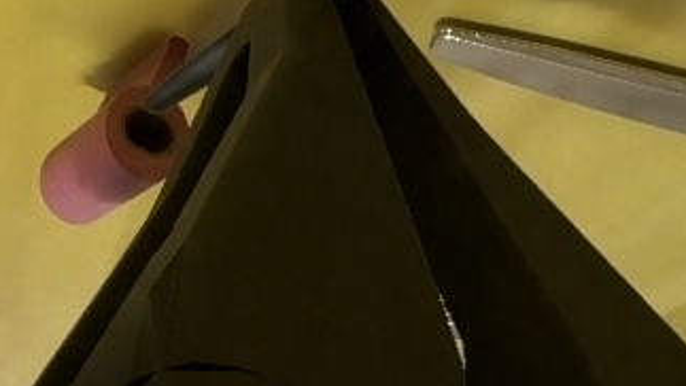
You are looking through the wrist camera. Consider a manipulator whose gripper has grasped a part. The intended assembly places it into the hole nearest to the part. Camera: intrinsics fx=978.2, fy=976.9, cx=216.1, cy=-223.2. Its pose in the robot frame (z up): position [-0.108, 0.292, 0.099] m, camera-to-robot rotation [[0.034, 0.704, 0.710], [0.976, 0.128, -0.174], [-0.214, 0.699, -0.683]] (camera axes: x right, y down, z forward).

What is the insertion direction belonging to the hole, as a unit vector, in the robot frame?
[0.87, -0.50, 0.00]

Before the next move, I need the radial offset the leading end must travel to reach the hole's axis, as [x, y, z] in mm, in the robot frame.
[1.3, 2.2, 2.1]

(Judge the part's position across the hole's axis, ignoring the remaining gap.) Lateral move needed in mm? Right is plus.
2.0 mm

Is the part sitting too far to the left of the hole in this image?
Yes

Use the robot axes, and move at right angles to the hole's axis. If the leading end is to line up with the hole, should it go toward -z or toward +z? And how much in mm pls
+z, 2.1 mm

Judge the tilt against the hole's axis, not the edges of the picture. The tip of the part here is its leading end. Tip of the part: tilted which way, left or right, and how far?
3° to the right

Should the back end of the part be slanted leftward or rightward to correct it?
It should be slanted rightward.

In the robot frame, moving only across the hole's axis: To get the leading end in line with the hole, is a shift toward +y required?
yes

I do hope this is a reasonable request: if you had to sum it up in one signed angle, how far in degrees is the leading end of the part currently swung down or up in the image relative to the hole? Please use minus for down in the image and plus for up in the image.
+4°

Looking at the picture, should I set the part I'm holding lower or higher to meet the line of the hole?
lower

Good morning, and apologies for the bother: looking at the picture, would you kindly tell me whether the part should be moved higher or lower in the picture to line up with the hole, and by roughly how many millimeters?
Lower, by 2.7 mm

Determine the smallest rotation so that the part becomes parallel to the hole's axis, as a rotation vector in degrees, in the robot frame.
[-2, -4, -2]
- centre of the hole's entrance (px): (148, 131)
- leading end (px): (152, 106)
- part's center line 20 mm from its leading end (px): (194, 78)
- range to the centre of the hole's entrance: 19.9 cm
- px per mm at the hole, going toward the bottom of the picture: 5.3
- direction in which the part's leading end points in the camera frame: [-0.42, 0.50, 0.76]
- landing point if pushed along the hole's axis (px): (139, 116)
